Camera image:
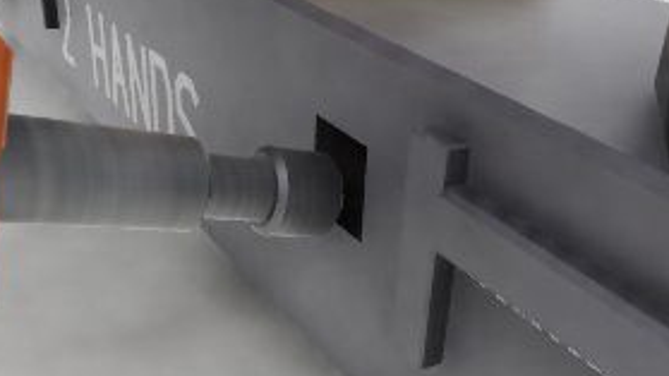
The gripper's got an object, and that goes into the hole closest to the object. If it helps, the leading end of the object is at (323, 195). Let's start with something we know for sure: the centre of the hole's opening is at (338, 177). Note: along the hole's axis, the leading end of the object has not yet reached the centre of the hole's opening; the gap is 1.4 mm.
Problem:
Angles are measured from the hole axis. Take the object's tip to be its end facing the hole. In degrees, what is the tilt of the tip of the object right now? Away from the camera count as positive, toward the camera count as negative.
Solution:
+7°
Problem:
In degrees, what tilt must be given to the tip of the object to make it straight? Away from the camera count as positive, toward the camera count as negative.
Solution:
-7°
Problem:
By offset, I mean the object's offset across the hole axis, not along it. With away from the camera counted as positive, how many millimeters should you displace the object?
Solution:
-1 mm
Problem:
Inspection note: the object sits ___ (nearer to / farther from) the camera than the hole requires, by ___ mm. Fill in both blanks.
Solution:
Farther from, 1 mm
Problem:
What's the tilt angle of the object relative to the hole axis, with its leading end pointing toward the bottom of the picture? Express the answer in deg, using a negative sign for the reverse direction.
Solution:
12
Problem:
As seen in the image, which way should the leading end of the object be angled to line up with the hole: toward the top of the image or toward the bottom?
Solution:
top
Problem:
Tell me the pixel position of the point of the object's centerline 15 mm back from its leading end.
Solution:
(170, 182)
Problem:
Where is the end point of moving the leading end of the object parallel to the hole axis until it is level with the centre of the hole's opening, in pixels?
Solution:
(335, 193)
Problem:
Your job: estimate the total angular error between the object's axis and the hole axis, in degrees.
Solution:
14
